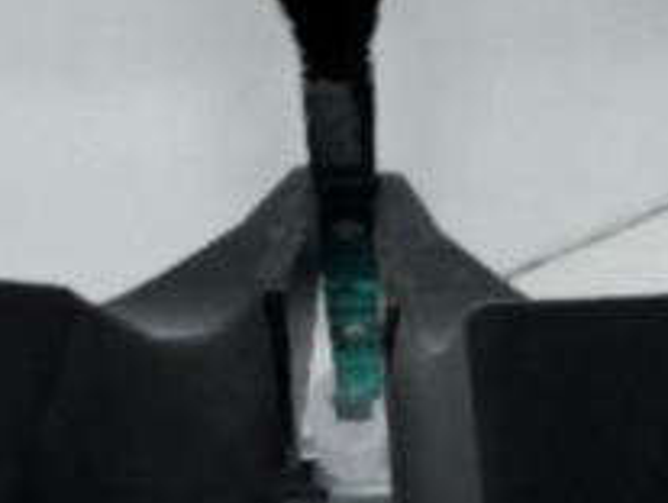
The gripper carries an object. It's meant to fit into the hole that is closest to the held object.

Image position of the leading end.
(359, 391)
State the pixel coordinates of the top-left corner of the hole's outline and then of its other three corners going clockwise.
(330, 394), (370, 391), (372, 418), (331, 421)
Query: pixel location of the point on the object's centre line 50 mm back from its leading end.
(353, 326)
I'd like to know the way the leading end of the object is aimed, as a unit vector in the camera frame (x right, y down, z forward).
[0.03, 0.68, 0.73]
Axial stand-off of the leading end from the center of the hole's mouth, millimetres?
Can't tell exactly at this size: probably 1 to 28 mm. A closer look would help.
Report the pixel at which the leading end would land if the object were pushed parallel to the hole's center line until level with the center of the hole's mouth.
(361, 416)
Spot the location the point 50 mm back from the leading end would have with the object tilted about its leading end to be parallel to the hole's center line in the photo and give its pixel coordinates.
(351, 319)
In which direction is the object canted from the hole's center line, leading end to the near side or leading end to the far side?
far side
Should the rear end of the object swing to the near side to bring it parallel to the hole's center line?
no
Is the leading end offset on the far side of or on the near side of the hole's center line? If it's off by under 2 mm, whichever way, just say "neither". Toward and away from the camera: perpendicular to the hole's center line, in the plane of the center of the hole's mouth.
near side
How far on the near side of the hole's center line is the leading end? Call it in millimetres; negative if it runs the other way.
4.0
